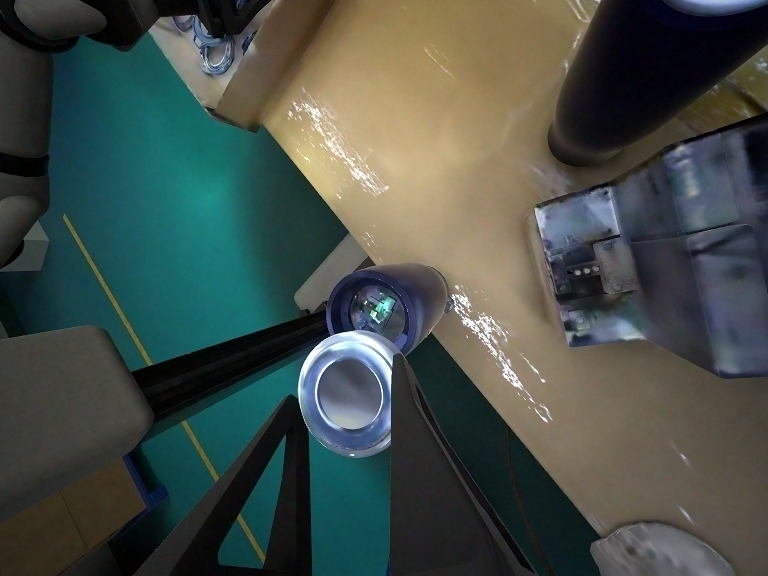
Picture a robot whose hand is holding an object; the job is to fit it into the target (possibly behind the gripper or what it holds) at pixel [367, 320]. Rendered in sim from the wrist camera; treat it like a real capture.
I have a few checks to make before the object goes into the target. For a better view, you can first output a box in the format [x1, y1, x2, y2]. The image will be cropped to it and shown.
[200, 210, 500, 510]
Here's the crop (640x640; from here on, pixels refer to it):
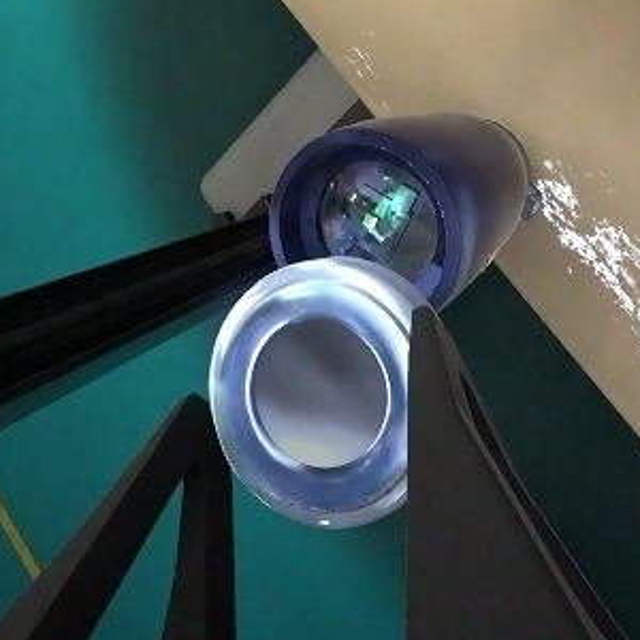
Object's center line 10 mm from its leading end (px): (326, 386)
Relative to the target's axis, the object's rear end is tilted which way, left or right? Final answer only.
Right
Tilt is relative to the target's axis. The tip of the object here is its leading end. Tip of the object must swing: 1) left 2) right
2
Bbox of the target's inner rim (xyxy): [279, 144, 446, 324]
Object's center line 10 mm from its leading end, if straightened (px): (321, 394)
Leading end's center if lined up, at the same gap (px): (285, 273)
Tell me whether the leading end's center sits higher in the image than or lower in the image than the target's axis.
Lower
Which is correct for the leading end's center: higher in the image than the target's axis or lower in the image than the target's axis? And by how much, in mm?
Lower, 25 mm
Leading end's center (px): (341, 375)
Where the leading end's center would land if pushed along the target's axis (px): (402, 313)
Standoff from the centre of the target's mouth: 43 mm
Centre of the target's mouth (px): (357, 235)
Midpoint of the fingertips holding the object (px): (312, 364)
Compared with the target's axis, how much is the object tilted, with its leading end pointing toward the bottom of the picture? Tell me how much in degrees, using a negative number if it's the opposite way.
12
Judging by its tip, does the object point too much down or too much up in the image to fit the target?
down
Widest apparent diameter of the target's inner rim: 184 px
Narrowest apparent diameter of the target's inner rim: 161 px
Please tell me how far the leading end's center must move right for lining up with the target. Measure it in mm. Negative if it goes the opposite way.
-16
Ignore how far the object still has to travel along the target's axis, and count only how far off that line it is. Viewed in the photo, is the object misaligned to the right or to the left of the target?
Right
